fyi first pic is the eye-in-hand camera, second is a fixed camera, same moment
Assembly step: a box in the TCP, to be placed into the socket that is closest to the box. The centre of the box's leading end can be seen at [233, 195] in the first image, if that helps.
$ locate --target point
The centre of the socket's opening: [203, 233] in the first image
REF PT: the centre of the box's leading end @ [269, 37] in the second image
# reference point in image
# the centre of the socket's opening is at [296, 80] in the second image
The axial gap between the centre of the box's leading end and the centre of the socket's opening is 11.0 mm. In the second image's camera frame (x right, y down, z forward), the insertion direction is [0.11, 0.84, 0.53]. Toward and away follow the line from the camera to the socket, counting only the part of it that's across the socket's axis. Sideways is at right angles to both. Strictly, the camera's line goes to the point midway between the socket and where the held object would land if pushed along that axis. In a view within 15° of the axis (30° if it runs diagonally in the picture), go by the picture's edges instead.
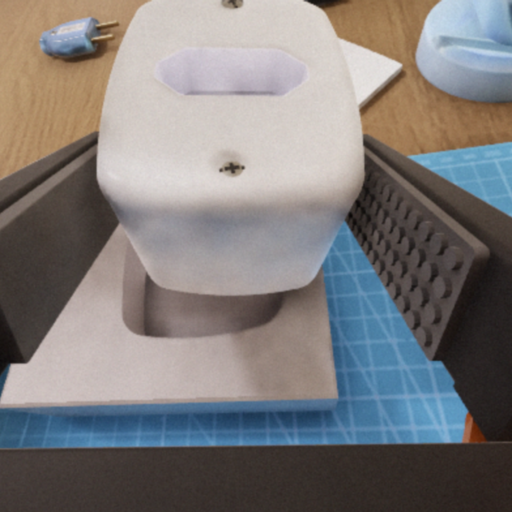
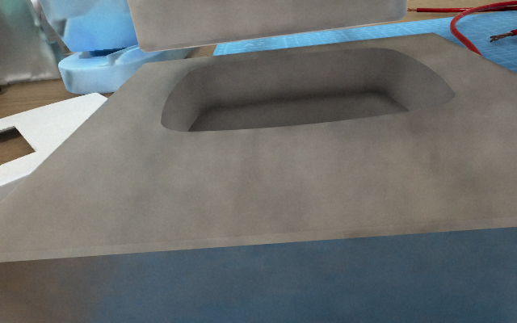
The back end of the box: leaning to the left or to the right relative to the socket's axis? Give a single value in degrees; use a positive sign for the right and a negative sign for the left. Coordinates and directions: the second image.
-1

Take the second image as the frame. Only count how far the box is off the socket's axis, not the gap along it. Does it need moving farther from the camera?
No.

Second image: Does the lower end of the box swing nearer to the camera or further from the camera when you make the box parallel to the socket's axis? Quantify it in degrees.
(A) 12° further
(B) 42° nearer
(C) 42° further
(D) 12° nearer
A

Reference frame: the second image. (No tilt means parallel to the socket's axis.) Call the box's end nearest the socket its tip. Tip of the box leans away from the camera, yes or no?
No

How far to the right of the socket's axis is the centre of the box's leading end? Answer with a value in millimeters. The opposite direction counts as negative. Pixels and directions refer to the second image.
-7.7

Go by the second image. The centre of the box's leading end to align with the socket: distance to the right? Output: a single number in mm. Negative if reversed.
7.7
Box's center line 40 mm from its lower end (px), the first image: [232, 97]
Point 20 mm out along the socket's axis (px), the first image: [185, 201]
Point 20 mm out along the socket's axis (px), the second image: [292, 13]
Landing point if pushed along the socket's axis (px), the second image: [272, 69]
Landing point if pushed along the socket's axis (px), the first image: [239, 213]

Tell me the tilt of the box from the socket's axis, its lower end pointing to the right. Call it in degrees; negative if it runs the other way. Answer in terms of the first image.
-12

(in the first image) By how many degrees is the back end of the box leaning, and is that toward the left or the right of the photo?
12°, toward the right.

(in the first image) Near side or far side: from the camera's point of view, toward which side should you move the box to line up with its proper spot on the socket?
Near side

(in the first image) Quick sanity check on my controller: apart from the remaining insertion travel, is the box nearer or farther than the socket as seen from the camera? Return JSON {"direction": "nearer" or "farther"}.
{"direction": "farther"}
